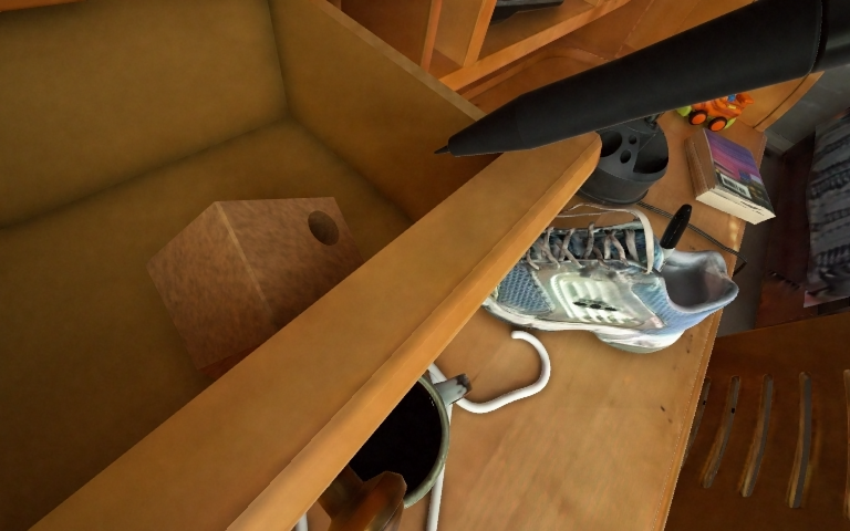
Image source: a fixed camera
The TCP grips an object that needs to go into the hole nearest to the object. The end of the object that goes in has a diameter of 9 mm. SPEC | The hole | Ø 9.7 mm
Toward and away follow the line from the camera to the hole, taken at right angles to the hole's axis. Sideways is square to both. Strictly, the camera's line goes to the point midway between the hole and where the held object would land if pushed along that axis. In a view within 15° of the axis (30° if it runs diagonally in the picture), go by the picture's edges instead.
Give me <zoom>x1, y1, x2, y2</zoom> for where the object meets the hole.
<zoom>240, 0, 630, 390</zoom>
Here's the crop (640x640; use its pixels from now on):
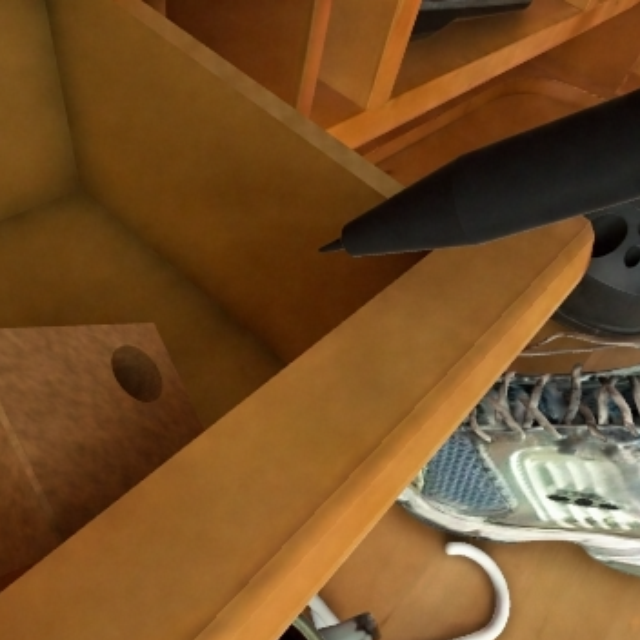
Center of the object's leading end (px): (319, 251)
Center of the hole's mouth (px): (138, 373)
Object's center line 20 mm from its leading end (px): (468, 198)
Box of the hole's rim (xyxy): [111, 345, 162, 402]
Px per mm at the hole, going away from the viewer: 4.2
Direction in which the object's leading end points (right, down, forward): [-0.75, 0.03, 0.66]
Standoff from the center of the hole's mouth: 33 mm
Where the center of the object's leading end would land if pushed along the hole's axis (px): (145, 360)
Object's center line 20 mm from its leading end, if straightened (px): (468, 157)

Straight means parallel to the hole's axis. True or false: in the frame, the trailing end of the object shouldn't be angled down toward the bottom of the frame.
True

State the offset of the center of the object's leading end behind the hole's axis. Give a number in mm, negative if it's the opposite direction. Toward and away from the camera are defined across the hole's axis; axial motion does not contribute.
3

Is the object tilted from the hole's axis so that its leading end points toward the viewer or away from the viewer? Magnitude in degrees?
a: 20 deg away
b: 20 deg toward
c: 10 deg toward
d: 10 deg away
a

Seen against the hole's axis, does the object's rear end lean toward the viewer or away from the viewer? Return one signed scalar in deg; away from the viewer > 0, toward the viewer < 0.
-20

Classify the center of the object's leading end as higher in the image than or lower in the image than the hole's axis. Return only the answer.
Higher
